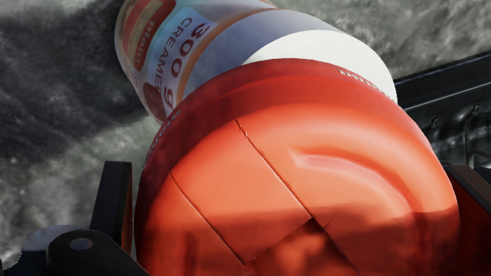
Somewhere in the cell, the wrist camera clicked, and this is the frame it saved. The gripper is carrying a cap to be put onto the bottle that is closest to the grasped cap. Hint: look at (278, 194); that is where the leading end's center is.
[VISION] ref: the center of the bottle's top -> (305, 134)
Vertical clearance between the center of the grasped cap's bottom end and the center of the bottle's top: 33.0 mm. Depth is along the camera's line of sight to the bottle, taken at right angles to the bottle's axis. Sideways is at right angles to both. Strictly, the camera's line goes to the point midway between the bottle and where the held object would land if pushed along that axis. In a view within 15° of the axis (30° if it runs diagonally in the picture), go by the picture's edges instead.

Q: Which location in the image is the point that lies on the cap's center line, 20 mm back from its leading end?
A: (291, 236)
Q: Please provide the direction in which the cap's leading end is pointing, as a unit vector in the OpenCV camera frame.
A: [-0.01, -0.33, 0.94]
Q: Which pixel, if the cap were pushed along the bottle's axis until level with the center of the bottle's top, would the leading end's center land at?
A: (234, 148)
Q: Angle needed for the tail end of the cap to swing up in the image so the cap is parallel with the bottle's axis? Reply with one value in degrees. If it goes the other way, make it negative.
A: +12
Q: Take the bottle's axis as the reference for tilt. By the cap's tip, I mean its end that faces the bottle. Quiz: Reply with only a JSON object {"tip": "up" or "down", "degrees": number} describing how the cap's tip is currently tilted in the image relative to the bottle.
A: {"tip": "up", "degrees": 12}
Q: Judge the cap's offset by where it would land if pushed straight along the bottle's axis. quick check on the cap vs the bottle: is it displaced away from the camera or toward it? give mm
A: toward the camera, 15.7 mm
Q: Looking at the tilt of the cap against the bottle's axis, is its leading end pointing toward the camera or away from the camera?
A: away
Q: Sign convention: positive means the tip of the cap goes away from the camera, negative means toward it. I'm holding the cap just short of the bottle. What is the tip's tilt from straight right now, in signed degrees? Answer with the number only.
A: 9
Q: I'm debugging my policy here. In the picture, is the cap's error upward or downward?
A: Downward
